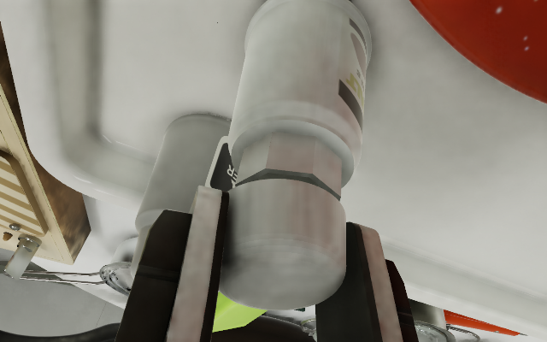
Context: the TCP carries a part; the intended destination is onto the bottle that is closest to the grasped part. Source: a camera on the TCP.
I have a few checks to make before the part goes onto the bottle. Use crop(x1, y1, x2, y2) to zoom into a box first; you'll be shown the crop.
crop(190, 120, 380, 310)
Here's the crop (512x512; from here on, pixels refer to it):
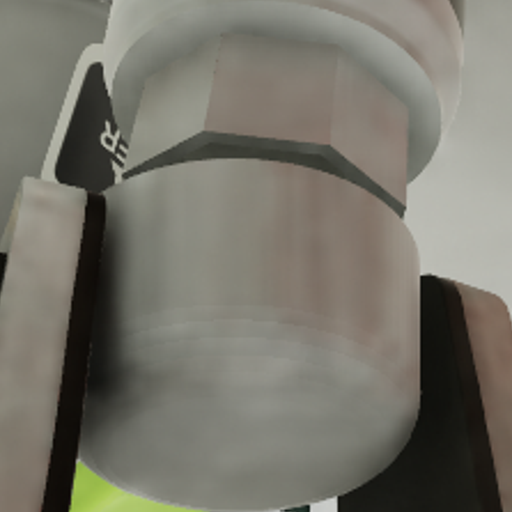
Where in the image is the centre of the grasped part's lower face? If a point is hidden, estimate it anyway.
(235,280)
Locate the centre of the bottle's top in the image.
(259,223)
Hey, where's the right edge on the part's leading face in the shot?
(415,288)
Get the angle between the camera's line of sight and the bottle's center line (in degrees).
56.3
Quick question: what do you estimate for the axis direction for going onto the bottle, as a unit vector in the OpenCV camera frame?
[0.14, -0.77, 0.62]
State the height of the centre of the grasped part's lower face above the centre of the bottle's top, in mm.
5
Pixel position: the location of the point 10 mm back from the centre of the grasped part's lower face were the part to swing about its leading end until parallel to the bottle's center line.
(220,386)
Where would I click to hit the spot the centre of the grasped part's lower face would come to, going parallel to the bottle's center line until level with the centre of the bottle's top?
(242,234)
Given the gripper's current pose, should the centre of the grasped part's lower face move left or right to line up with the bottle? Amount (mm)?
1 mm right
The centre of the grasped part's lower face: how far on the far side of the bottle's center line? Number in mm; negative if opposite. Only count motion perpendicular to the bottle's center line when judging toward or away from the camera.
2
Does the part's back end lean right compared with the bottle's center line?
yes
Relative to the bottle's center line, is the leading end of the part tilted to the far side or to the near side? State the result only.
far side
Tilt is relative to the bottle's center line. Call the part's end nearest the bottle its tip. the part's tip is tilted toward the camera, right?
no
